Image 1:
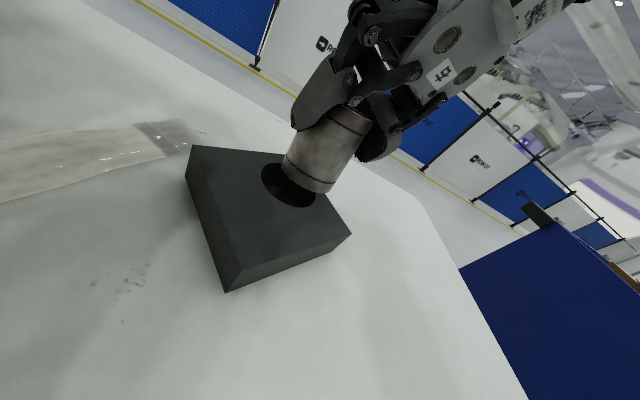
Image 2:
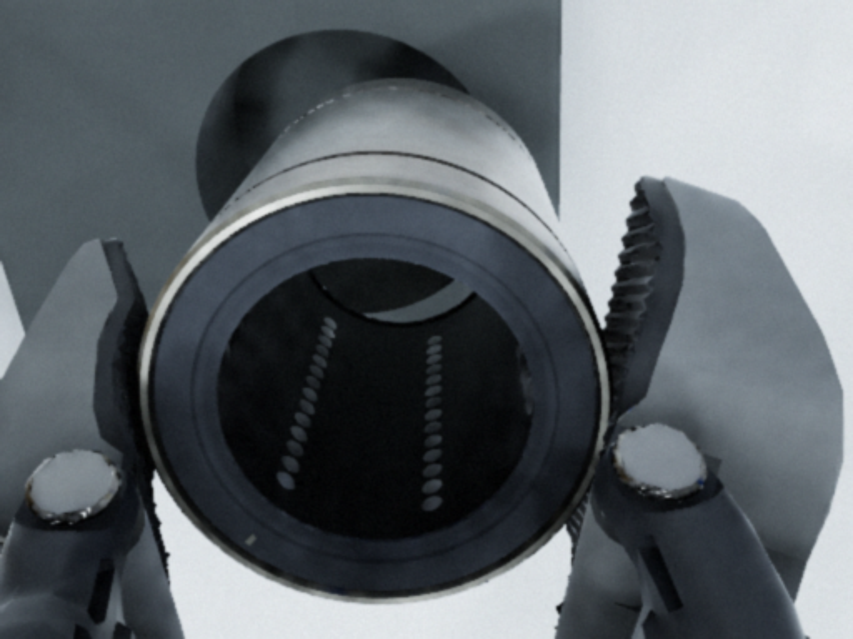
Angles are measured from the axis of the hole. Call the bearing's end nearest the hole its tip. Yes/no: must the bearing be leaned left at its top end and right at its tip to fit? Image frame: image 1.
no
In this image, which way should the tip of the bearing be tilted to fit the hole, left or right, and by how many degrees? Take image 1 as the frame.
Left, 5.8 degrees
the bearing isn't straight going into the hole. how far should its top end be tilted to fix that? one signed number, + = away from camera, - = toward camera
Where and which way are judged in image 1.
-8.2°
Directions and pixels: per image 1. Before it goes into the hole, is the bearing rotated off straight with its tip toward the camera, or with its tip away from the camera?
It's rotated with its tip toward the camera.
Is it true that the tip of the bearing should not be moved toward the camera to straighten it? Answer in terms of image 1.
Yes
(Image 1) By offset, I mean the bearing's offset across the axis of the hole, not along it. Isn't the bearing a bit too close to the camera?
No
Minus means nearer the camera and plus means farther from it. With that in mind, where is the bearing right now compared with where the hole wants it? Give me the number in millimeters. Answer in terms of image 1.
+7 mm
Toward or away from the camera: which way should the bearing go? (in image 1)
Toward the camera
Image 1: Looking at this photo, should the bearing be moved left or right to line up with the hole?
It should be moved left.
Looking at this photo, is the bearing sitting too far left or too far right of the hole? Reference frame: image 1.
It's sitting too far right.
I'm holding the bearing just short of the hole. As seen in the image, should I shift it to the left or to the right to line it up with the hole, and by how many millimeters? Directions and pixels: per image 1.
To the left, 9 mm
